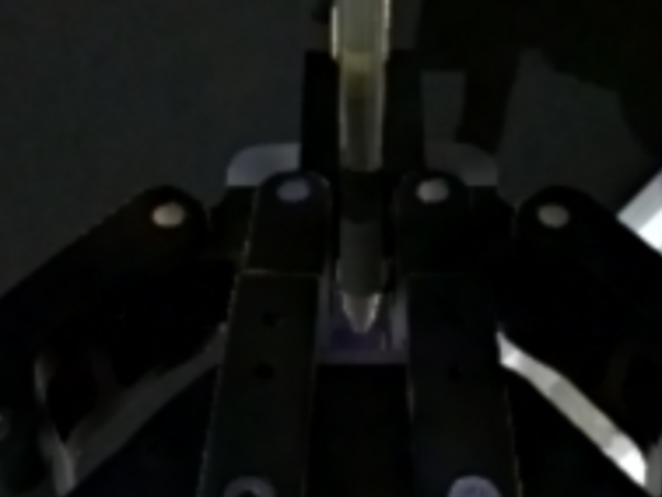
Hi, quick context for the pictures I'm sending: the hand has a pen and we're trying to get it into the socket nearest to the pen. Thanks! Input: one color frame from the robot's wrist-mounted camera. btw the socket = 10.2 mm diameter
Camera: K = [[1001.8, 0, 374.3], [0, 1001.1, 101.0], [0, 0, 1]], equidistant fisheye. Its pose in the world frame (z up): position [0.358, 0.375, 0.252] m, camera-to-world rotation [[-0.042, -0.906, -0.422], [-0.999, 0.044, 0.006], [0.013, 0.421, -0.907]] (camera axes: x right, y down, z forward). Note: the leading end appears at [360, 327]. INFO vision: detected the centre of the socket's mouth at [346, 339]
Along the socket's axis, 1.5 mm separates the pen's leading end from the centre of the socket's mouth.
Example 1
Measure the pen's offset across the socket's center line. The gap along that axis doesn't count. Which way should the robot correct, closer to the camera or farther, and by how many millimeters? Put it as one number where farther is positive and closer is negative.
-3 mm
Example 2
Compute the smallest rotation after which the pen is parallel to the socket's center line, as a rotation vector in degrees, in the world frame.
[1, 13, -1]
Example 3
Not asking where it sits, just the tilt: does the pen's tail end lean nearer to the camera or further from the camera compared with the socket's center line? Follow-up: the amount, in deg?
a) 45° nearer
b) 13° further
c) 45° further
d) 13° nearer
d
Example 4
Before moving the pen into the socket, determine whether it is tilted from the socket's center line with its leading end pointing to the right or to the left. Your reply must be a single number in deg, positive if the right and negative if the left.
1
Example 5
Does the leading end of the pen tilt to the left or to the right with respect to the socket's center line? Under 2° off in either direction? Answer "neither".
neither
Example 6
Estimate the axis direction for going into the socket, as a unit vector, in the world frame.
[-1.00, 0.06, 0.00]
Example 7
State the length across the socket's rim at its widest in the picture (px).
43
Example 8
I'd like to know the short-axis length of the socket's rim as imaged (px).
26
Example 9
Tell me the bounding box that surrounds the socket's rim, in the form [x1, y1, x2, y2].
[325, 326, 368, 352]
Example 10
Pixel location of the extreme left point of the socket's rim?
[325, 339]
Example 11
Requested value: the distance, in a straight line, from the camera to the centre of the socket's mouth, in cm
24.3 cm
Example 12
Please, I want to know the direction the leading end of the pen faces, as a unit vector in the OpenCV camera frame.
[-0.01, 0.79, 0.62]
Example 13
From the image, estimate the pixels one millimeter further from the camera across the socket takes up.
2.6
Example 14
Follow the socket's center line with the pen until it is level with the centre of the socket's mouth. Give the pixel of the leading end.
[360, 332]
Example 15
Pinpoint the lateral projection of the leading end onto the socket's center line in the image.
[346, 334]
